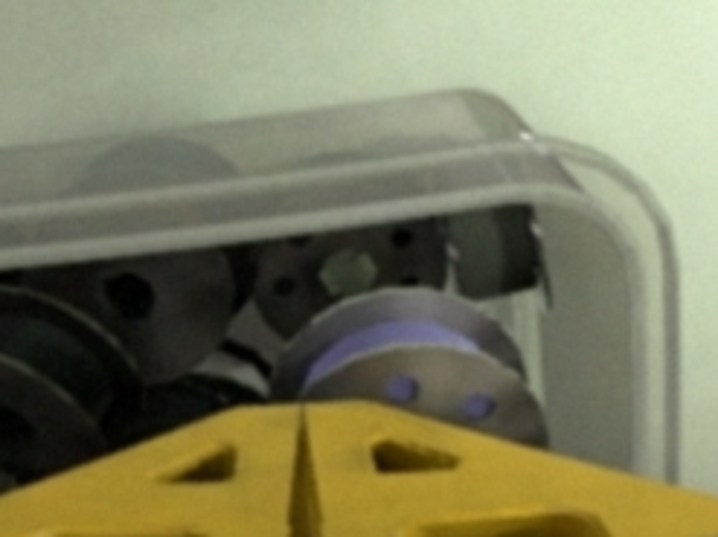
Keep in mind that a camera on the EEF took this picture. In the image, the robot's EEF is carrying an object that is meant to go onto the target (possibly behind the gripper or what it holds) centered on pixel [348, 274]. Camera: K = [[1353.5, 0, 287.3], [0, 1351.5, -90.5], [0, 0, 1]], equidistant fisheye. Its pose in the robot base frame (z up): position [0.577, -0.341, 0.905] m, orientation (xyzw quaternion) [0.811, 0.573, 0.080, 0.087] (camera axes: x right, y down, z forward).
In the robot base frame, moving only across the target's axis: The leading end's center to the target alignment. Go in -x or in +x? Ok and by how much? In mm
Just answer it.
+x, 6.0 mm

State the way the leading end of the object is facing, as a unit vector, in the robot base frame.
[0.01, -0.01, -1.00]

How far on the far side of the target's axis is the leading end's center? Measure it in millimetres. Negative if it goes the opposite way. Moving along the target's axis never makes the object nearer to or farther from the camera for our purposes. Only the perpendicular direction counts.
-6.5

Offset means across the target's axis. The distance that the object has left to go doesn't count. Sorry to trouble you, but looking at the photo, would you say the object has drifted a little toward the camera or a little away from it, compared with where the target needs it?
toward

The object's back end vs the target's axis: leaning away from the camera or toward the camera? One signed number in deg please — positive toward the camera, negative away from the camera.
1

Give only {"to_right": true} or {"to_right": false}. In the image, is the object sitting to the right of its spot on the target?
{"to_right": true}

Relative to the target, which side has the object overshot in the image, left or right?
Right

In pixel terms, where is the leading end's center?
(398,400)

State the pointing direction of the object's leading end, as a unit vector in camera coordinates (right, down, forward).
[-0.04, -0.22, 0.98]

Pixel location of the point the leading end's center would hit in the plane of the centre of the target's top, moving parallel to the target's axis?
(363,215)

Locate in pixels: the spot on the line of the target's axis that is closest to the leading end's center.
(377,468)

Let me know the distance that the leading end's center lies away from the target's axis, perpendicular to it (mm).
7.0 mm
